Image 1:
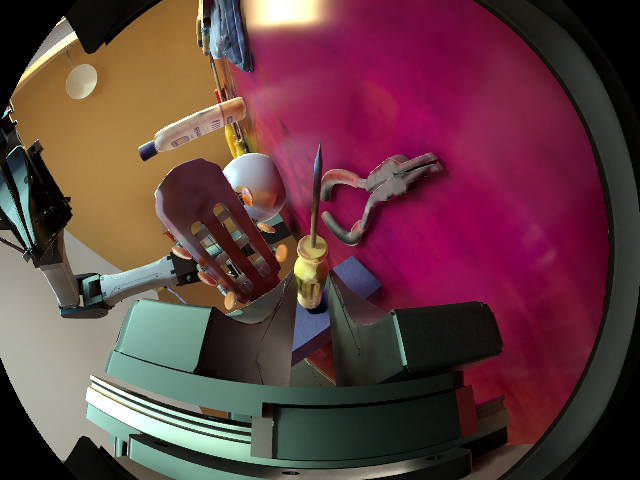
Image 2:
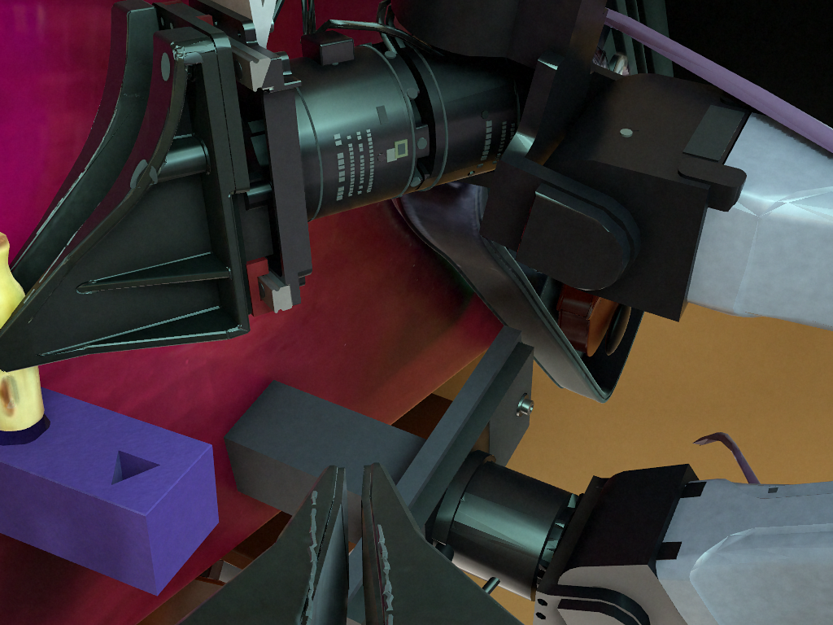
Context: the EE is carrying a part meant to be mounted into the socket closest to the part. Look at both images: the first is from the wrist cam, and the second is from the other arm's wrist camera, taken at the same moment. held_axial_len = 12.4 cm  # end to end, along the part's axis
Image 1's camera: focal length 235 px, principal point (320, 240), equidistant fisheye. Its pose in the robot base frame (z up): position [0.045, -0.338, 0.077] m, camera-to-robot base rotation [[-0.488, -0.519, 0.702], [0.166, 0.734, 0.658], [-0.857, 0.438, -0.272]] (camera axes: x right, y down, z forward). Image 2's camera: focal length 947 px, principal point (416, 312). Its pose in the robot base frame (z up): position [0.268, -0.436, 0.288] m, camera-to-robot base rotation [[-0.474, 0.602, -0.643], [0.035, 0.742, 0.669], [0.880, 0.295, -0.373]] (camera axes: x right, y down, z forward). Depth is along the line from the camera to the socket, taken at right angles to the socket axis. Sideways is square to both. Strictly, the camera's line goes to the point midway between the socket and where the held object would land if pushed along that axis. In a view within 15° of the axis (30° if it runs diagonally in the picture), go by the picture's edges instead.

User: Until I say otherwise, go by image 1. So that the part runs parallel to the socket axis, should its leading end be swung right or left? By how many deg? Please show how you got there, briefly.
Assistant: Leading end at (309, 298)
50 mm back along its center line: (311, 263)
If it were straight, that would be at (299, 261)
The difference has a component of 11.5 px right
At about 1.78 px/mm, that's 11.5 / 1.78 = 6.5 mm
Its rear end leans asin(6.5 / 50) = 7° that way, so its leading end points left
=> 7° right
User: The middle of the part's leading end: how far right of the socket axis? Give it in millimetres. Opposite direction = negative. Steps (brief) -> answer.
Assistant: Leading end at (309, 298), socket at (316, 302)
Gap along the axis ≈ 6.7 mm
Pushed straight in, it lands at (310, 302)
Its miss has a component of 6.0 px left
Scale that way ≈ 1.31 px/mm
Offset = 6.0 / 1.31 = 4.6 mm
=> -4.6
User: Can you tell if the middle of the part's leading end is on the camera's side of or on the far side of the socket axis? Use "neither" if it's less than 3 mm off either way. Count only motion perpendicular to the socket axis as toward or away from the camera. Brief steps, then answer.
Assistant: Image 1: leading end at (309, 298), socket at (316, 302)
Image 2: leading end at (18, 419), socket at (18, 426)
Let g be the gap along the axis, d the offset away from image 1's camera, and s the offset to the right in image 1
s ≈ -4.6 mm
In image 1 it looks 3.7 mm out along the axis: 0.41 g + 0.91 d + 0.03 s = 3.7
In image 2 it looks 2.4 mm out along the axis: 0.79 g - 0.19 d + 0.58 s = 2.4
Solving: g = 6.7 mm, d = 1.2 mm
=> neither
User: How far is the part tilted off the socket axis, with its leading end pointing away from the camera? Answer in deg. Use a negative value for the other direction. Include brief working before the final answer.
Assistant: Leading end at (309, 298)
50 mm back along its center line: (311, 263)
If it were straight, that would be at (299, 261)
The difference has a component of 4.3 px towards the camera
At about 1.47 px/mm, that's 4.3 / 1.47 = 2.9 mm
Its rear end leans asin(2.9 / 50) = 3° that way, so its leading end points away from the camera
=> 3
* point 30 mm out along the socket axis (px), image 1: (312, 283)
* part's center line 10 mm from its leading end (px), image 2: (12, 394)
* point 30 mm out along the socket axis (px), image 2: (3, 357)
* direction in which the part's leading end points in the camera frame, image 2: [0.00, 0.90, 0.43]
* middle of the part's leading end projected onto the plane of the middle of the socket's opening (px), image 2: (21, 434)
